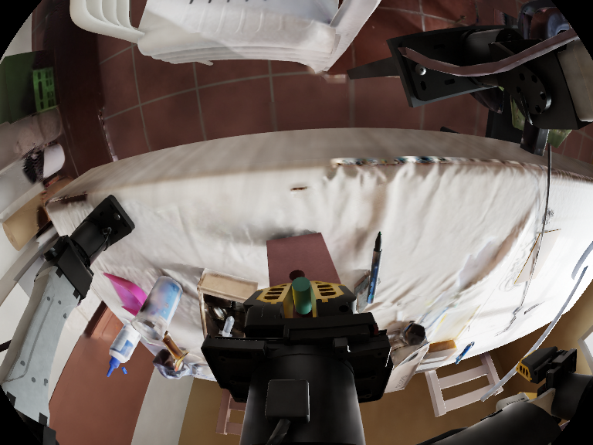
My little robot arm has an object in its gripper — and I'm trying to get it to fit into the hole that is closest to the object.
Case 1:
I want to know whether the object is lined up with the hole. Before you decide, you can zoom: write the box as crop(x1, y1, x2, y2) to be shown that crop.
crop(240, 250, 340, 350)
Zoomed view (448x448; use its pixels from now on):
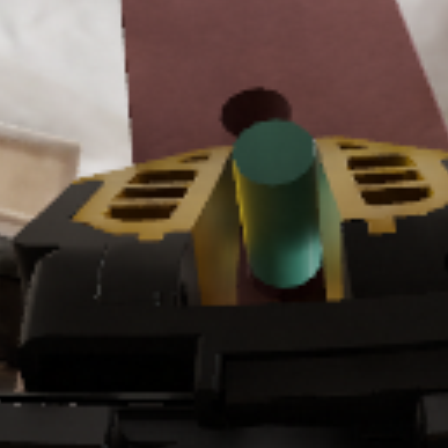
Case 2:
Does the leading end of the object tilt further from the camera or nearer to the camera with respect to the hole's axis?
further
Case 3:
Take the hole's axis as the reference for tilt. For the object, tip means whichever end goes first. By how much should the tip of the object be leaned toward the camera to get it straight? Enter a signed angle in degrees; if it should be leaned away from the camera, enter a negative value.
4°
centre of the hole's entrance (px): (288, 267)
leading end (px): (285, 257)
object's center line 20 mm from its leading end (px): (279, 203)
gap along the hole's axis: 0.0042 m
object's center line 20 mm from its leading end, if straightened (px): (278, 197)
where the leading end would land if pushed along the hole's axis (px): (286, 268)
